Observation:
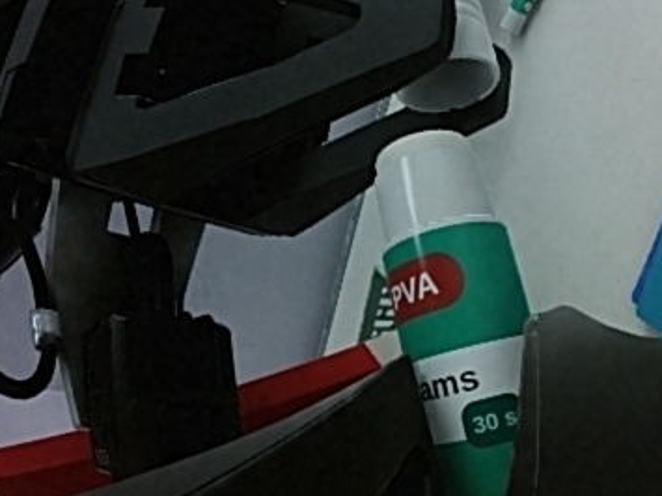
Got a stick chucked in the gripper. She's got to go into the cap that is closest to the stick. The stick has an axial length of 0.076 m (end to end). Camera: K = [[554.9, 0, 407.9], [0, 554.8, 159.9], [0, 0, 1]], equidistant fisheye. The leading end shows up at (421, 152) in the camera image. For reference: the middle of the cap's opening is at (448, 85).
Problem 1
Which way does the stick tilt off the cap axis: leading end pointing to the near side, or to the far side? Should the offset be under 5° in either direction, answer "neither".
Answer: neither
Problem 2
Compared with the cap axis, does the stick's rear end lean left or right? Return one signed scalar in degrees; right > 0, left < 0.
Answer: 4
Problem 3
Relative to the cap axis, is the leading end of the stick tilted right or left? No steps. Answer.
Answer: left
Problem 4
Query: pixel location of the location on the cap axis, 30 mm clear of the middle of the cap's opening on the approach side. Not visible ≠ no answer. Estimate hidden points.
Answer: (481, 241)
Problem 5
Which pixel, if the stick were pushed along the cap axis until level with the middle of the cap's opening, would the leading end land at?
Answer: (408, 75)
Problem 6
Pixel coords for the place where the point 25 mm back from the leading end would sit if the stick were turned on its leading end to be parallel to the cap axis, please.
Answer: (448, 303)
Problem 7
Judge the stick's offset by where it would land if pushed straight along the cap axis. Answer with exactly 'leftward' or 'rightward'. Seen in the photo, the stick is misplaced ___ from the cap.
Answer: leftward
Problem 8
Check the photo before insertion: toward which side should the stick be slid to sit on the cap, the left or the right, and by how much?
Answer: The right, 6.7 mm
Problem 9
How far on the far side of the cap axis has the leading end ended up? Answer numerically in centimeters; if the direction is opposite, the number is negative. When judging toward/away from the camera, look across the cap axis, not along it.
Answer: -0.61
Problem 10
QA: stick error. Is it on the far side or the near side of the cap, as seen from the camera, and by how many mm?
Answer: Near side, 6.1 mm
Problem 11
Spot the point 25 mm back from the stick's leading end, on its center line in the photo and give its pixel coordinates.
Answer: (458, 301)
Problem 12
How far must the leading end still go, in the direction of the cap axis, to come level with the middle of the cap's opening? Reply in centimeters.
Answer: 1.51 cm
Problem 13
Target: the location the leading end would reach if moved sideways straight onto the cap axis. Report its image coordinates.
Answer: (464, 159)
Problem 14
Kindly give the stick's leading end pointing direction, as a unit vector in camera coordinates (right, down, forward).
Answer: [-0.21, -0.88, 0.43]
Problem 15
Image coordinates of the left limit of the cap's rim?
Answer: (401, 95)
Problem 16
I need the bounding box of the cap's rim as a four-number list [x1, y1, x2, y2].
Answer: [400, 57, 494, 110]
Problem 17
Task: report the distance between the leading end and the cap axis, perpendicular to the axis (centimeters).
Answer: 0.91 cm
